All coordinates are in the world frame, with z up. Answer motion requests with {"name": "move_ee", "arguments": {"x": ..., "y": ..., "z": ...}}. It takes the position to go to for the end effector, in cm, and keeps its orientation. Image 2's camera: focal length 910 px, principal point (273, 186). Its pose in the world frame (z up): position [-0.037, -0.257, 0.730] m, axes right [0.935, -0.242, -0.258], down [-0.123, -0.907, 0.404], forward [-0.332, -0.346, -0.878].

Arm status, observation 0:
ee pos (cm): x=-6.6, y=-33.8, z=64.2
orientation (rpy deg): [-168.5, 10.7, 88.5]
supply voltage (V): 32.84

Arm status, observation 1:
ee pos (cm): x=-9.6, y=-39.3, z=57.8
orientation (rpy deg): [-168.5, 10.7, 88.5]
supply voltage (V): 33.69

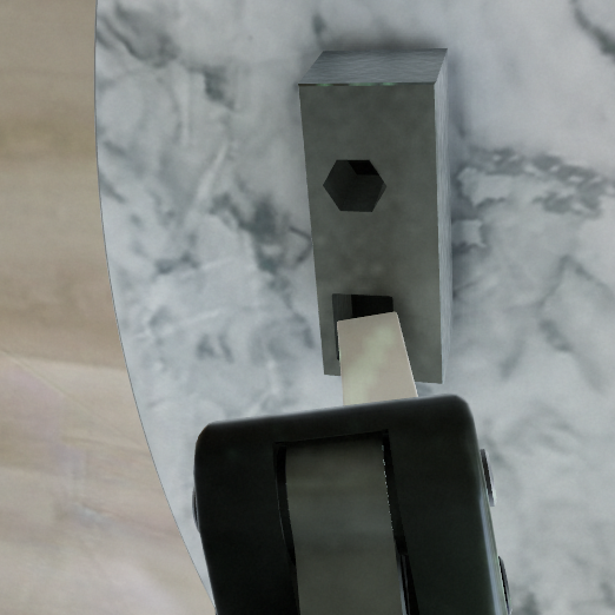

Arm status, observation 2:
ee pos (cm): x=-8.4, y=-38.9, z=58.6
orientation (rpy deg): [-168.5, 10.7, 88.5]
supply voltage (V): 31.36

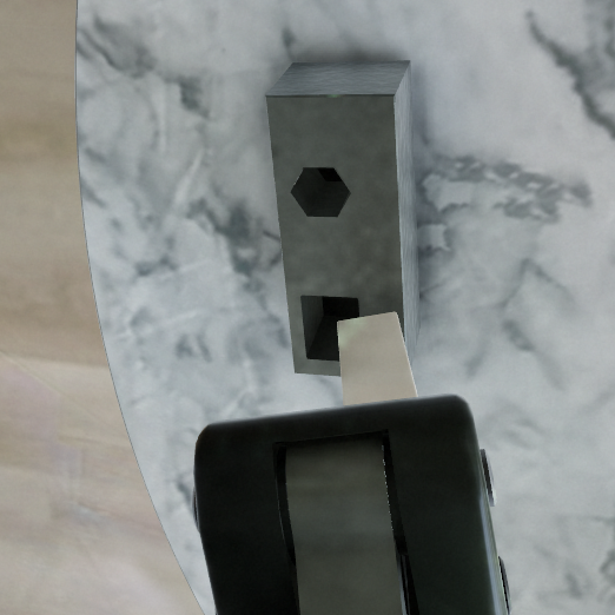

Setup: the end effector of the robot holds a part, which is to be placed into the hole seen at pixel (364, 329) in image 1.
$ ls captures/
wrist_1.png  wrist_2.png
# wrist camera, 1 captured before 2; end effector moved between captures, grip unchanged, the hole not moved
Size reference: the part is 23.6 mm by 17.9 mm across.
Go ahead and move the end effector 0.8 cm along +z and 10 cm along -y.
{"name": "move_ee", "arguments": {"x": -8.4, "y": -48.9, "z": 59.4}}

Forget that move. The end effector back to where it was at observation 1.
{"name": "move_ee", "arguments": {"x": -9.6, "y": -39.3, "z": 57.8}}

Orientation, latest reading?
[-168.5, 10.7, 88.5]
